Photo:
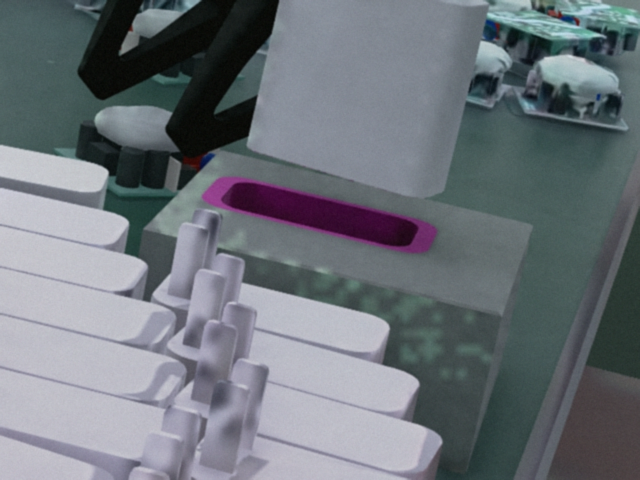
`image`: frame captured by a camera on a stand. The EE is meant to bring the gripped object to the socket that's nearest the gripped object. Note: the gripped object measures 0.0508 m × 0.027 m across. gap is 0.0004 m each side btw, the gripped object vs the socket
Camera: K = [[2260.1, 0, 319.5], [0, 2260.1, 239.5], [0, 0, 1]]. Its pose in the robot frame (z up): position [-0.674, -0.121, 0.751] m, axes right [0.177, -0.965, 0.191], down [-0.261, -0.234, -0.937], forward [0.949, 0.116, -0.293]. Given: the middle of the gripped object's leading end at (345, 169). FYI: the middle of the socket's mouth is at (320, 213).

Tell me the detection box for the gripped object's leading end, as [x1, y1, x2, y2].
[238, 139, 449, 201]
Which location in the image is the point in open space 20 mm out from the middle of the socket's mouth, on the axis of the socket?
(335, 142)
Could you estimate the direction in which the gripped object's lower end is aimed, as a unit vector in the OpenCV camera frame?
[-0.22, 0.95, 0.21]
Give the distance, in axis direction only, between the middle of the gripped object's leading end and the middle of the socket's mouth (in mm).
13.6 mm
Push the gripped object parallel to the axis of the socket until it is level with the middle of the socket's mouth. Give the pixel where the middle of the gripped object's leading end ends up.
(335, 217)
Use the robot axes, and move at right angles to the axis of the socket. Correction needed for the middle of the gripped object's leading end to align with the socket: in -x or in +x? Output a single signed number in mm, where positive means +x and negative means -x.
0.4
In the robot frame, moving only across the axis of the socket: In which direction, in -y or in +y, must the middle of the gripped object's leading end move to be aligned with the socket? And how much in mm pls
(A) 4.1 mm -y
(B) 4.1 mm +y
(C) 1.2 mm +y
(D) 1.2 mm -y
B
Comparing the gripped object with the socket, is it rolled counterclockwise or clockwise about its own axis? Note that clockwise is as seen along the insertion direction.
Clockwise
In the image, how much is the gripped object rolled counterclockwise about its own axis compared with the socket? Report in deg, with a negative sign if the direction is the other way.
-11
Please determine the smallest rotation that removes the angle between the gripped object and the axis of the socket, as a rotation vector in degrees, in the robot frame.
[-1, -5, 0]
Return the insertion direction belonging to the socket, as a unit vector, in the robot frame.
[0.00, 0.00, -1.00]
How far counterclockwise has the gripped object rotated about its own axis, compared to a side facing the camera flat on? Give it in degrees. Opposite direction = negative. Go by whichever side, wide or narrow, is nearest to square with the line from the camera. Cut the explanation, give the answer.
-17
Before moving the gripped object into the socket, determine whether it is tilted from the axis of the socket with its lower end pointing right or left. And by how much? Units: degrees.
Left, 2°
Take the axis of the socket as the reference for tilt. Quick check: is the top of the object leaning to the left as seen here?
No.
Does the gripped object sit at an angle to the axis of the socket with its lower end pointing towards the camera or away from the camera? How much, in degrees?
Towards, 5°
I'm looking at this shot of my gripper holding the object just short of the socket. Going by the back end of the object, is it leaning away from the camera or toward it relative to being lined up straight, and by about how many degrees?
Away from the camera, 5°
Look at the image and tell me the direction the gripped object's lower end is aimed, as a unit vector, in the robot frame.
[-0.09, 0.02, -1.00]
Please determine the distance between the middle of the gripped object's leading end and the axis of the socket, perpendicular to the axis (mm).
4.1 mm
